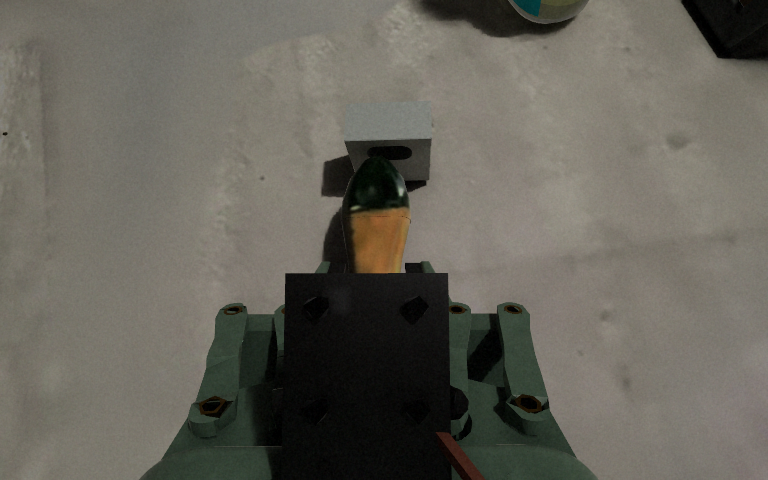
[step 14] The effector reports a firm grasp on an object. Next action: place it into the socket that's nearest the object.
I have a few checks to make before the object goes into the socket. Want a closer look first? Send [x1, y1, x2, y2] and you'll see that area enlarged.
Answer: [310, 120, 490, 300]
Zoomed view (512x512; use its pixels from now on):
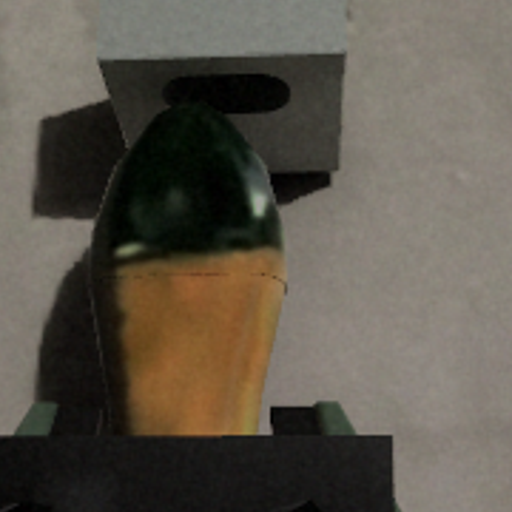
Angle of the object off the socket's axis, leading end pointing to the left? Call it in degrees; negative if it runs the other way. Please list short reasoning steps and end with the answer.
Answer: Leading end at (191, 103)
50 mm back along its center line: (185, 334)
If it were straight, that would be at (183, 339)
The difference has a component of 2.5 px to the right
At about 5.39 px/mm, that's 2.5 / 5.39 = 0.5 mm
Its tail end leans asin(0.5 / 50) = 1° that way, so its leading end points to the left
Final answer: 1
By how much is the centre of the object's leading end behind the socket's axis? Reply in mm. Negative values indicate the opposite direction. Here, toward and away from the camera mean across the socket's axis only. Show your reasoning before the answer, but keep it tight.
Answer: Leading end at (191, 103), socket at (226, 94)
Gap along the axis ≈ 1.2 mm
Pushed straight in, it lands at (191, 97)
Its miss has a component of 4.0 px away from the viewer
Scale that way ≈ 2.6 px/mm
Offset = 4.0 / 2.6 = 1.5 mm
Final answer: 1.5
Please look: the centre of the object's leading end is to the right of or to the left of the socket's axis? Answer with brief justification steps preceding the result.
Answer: Leading end at (191, 103), socket at (226, 94)
Gap along the axis ≈ 1.2 mm
Pushed straight in, it lands at (191, 97)
Its miss has a component of 34.3 px to the left
Scale that way ≈ 4.98 px/mm
Offset = 34.3 / 4.98 = 6.9 mm
Final answer: left
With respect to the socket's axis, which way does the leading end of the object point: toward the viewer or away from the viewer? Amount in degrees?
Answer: away, 4°
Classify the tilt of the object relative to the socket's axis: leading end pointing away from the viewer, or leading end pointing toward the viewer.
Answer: away
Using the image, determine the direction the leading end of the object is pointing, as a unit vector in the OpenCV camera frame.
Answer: [0.01, -0.93, 0.36]
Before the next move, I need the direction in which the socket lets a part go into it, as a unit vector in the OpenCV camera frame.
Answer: [0.02, -0.95, 0.30]
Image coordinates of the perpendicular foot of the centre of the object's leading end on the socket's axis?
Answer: (225, 100)
